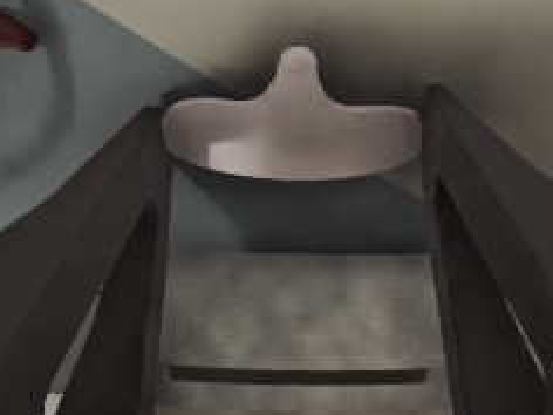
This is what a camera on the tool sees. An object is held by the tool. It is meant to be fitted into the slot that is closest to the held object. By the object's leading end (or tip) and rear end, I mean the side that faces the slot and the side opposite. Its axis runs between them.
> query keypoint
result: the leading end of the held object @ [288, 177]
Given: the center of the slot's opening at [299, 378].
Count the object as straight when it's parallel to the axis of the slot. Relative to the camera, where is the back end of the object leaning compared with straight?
Toward the camera
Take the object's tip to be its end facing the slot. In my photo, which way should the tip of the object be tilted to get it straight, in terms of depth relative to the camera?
Toward the camera
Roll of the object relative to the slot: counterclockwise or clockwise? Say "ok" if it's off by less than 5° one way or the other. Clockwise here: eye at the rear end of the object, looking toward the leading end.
ok
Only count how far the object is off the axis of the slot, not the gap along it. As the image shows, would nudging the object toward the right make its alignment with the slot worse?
No
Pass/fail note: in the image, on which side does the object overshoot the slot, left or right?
Left
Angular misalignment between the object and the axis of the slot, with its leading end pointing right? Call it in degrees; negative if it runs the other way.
-1
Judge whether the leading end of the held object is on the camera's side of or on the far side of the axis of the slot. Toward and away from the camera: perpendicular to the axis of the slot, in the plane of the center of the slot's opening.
Far side
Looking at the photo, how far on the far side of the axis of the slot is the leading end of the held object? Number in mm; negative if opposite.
25
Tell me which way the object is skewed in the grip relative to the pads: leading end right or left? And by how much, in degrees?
Left, 5°
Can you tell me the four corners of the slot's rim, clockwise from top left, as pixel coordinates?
[166, 364], [429, 368], [432, 382], [164, 379]
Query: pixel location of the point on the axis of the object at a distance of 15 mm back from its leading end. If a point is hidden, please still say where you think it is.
[293, 112]
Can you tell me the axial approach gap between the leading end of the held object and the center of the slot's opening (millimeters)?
24 mm
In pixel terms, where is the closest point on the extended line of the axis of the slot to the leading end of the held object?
[306, 295]
